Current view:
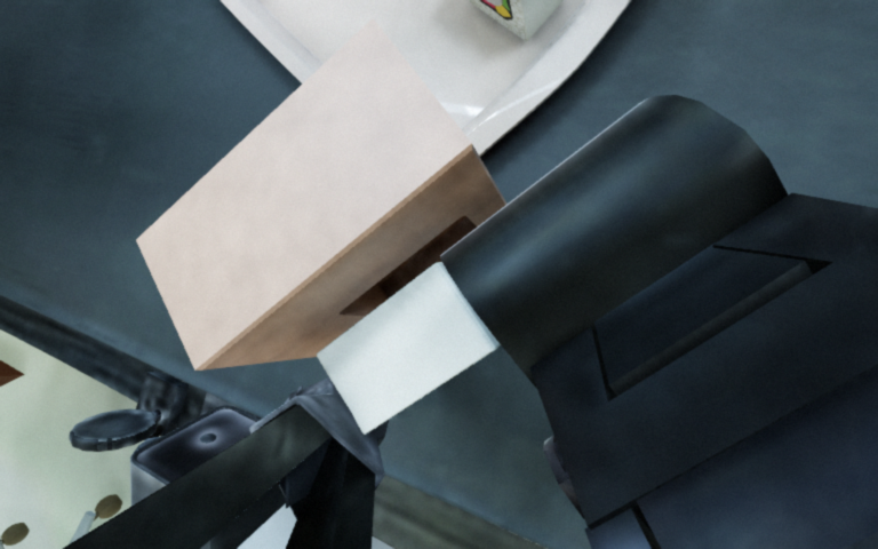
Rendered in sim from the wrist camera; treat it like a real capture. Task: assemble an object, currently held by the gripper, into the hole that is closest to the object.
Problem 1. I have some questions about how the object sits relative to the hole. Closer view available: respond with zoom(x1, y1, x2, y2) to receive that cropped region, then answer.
zoom(140, 80, 560, 500)
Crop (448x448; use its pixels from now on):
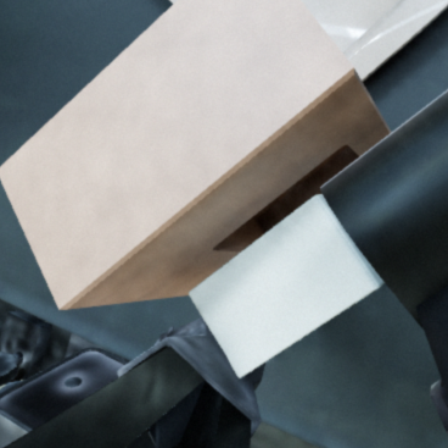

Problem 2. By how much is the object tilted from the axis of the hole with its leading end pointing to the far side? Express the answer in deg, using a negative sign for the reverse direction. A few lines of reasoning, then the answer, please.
If it were straight, the object would be seen about 75° from end-on
It's seen about 81° from end-on
Its rear end leans 81 - 75 = 6° to the far side, so its leading end points to the near side
=> -6

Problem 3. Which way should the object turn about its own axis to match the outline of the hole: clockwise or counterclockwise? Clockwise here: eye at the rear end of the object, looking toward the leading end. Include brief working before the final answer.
Across its leading end, its midline runs from [229, 276] to [342, 191]
Matched to the hole, that would run from [225, 278] to [345, 191]
So it's rolled about 7° counterclockwise
=> clockwise

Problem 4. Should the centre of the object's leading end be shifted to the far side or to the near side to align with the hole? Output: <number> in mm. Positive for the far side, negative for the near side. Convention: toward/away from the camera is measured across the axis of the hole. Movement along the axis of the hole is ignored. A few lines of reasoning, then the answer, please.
Leading end at [283, 236], hole at [305, 208]
Gap along the axis ≈ 4.1 mm
Pushed straight in, it lands at [274, 222]
Its miss has a component of 5.5 px to the near side
Scale that way ≈ 1.17 px/mm
Offset = 5.5 / 1.17 = 4.7 mm
=> 4.7

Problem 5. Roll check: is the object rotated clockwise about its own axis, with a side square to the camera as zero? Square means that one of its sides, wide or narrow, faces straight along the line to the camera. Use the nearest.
no

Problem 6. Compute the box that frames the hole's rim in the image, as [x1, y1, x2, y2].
[210, 143, 379, 253]

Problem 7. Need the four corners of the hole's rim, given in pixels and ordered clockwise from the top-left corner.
[210, 250], [346, 143], [379, 176], [277, 253]

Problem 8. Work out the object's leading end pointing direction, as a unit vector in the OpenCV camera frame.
[-0.55, -0.82, 0.16]

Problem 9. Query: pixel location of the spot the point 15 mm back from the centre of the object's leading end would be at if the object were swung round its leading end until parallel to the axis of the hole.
[316, 288]

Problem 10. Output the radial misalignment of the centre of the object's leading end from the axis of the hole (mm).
9.6
